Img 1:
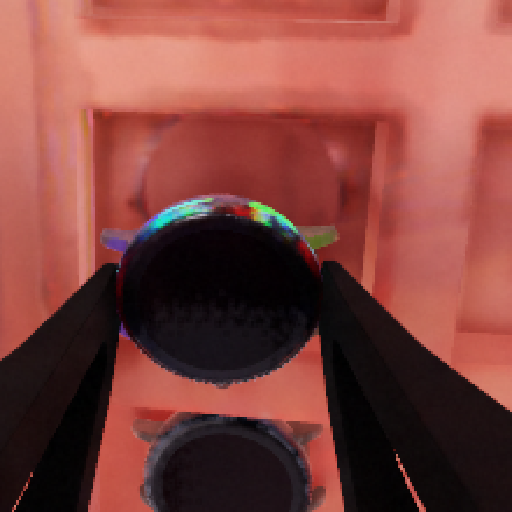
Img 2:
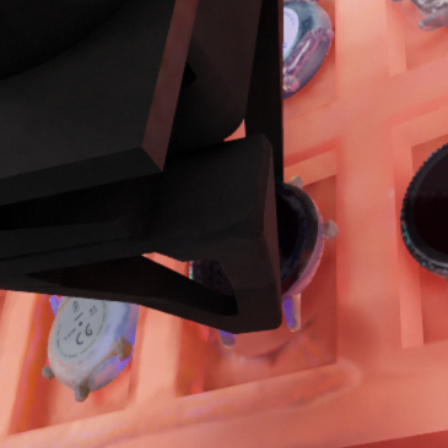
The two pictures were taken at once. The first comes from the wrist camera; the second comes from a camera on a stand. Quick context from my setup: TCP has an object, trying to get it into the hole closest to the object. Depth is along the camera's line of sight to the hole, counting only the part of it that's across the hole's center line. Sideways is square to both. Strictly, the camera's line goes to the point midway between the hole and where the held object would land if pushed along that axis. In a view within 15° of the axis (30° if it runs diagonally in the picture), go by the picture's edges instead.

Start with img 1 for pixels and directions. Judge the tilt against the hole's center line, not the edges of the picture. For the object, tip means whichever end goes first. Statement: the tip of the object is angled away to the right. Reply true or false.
false
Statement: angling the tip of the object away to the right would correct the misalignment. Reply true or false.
true
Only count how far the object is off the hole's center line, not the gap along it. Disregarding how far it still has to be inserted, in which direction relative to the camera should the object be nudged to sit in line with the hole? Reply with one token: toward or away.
toward
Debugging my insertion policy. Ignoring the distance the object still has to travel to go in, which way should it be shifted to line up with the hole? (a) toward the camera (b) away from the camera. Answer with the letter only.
a
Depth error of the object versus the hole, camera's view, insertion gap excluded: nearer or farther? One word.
farther
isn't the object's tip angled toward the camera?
yes
